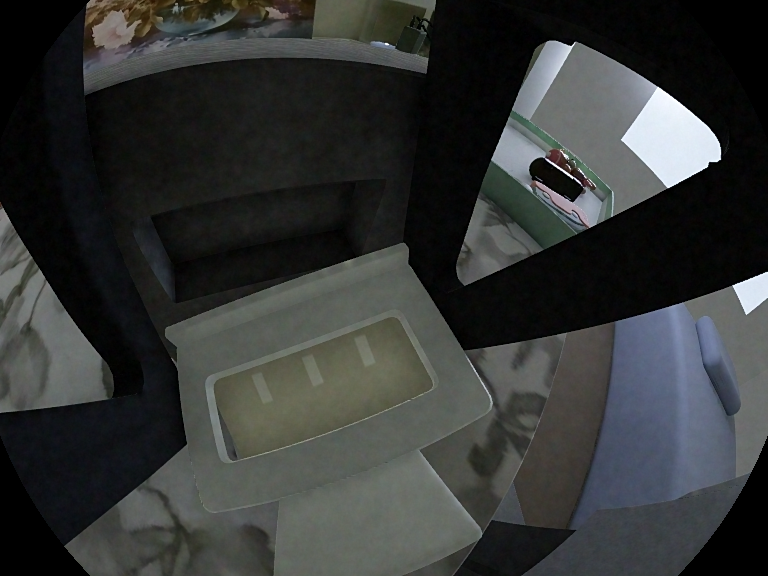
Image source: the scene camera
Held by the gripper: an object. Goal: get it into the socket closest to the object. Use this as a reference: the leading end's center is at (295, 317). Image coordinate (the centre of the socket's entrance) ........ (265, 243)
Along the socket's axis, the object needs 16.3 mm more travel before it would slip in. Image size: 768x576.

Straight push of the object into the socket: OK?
Not yet. Swing the object's tail end 2° to the right and 8° further from the camera, pivoting on its leading end. Roll it 14° clockwise, as seen from its tail end. Move the object 1 mm to the left and 6 mm nearer to the camera. Then push it straight in.
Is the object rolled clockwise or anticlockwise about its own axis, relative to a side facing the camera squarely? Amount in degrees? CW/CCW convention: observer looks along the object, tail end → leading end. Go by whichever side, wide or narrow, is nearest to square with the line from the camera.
anticlockwise, 6°
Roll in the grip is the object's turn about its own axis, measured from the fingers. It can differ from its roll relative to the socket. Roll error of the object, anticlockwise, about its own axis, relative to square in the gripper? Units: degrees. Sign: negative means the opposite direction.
12
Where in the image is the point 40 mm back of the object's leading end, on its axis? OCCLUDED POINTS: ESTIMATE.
(371, 514)
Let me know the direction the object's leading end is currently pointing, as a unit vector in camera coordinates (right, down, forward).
[-0.40, -0.75, 0.53]
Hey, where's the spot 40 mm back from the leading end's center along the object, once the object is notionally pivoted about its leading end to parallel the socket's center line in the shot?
(377, 505)
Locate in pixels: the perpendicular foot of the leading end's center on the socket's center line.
(283, 306)
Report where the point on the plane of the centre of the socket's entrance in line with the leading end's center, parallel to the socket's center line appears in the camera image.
(276, 257)
